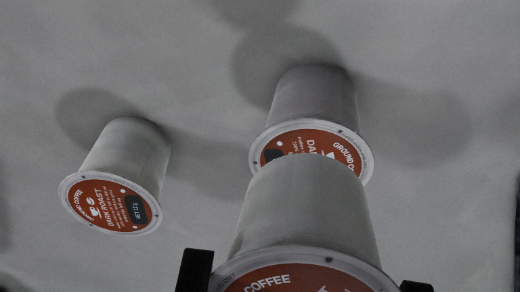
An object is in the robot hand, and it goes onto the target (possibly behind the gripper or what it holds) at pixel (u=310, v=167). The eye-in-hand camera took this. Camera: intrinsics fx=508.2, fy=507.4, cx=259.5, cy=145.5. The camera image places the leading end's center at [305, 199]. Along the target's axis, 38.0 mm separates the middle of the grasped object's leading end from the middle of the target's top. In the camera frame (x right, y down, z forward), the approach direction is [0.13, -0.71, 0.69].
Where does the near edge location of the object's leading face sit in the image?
[309, 151]
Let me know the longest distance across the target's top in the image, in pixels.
109
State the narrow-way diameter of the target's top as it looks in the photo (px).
72
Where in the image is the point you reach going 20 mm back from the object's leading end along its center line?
[304, 245]
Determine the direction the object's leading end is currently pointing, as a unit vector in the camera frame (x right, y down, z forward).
[0.10, -0.57, 0.81]
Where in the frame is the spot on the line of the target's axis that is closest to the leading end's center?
[303, 247]
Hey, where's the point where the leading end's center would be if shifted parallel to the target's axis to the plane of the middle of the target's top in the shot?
[312, 117]
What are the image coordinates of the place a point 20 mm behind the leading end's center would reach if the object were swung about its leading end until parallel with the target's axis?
[301, 254]
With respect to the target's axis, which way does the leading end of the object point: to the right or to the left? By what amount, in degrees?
2° left
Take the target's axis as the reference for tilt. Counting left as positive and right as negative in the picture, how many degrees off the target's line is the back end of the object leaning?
-2°
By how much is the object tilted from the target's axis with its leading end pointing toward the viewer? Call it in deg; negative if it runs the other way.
-11
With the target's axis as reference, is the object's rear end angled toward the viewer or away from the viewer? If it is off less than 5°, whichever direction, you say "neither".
toward
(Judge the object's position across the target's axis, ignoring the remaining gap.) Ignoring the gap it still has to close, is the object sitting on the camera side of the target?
Yes
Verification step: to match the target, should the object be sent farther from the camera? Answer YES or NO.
YES
